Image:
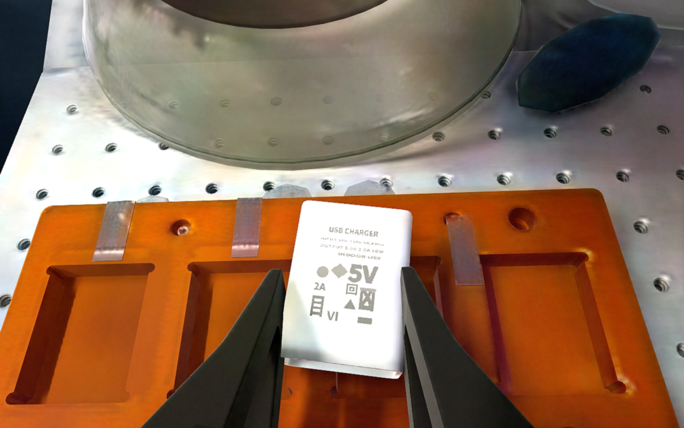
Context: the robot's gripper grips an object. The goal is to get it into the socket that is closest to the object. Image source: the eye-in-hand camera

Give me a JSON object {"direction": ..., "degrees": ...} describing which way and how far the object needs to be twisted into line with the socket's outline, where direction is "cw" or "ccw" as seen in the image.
{"direction": "ccw", "degrees": 8}
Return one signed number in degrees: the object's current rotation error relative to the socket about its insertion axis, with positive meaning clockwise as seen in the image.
8
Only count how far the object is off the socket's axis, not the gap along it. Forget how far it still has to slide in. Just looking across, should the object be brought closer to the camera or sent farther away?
closer
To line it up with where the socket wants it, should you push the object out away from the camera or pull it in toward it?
Pull in
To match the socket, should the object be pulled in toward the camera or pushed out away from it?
Pulled in
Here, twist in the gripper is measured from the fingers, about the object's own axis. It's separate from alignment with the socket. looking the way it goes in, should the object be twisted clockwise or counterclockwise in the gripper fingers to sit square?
counterclockwise
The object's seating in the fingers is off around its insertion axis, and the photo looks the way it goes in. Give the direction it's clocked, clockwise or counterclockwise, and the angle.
clockwise, 7°
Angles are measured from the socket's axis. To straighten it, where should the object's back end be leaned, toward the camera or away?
It should be leaned away from the camera.
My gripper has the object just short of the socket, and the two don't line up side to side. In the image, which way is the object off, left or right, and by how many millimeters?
Left, 13 mm
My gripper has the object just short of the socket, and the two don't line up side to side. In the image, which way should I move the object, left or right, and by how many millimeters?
Right, 13 mm
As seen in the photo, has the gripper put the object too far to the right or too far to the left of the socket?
It has put it too far to the left.
